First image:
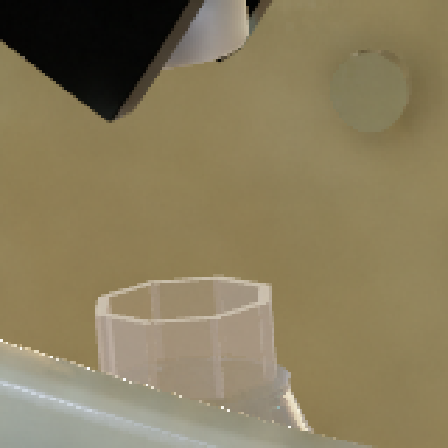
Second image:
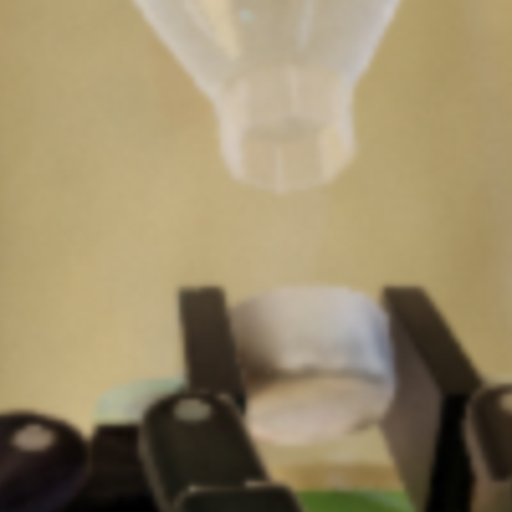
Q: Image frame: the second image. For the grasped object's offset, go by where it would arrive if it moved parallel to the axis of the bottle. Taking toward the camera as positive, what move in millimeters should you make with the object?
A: 4 mm
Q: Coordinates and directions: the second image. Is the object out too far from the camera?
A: Yes
